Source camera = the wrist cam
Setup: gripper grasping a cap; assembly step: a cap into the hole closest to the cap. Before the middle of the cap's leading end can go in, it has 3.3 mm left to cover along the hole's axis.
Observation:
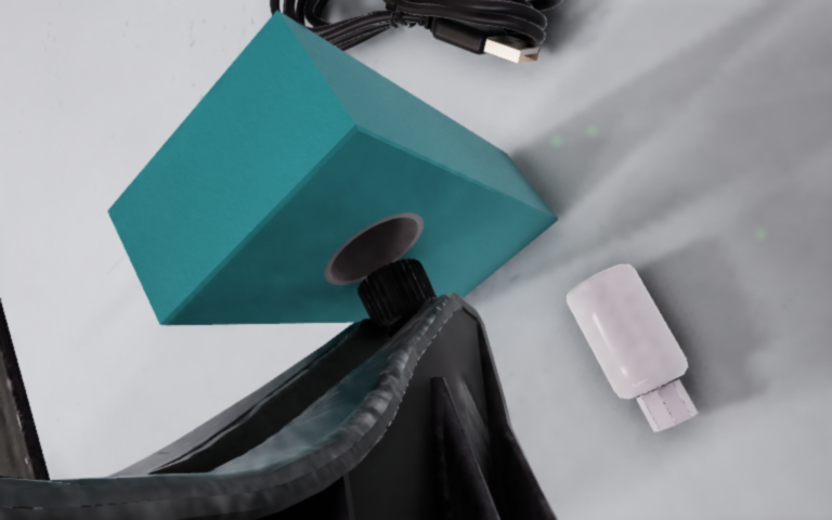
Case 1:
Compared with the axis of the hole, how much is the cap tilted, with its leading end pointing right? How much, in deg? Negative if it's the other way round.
6
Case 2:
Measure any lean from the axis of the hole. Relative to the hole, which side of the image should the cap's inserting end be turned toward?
Left
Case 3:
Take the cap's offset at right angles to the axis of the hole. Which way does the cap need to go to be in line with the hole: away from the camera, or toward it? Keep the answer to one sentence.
It needs to go toward the camera.
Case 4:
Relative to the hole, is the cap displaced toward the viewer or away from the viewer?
Away from the viewer
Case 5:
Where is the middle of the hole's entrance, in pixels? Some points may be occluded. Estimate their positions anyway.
(375, 250)
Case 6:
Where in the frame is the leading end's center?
(388, 277)
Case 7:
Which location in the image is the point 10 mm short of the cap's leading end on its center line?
(407, 314)
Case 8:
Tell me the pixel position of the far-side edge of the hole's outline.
(385, 266)
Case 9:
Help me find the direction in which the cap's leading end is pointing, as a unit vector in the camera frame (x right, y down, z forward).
[-0.42, -0.83, 0.37]
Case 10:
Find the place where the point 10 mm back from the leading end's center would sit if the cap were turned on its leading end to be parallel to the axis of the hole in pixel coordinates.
(411, 312)
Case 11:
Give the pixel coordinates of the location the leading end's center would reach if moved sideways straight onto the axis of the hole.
(383, 262)
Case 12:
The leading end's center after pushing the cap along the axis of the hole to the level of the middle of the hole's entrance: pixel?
(381, 265)
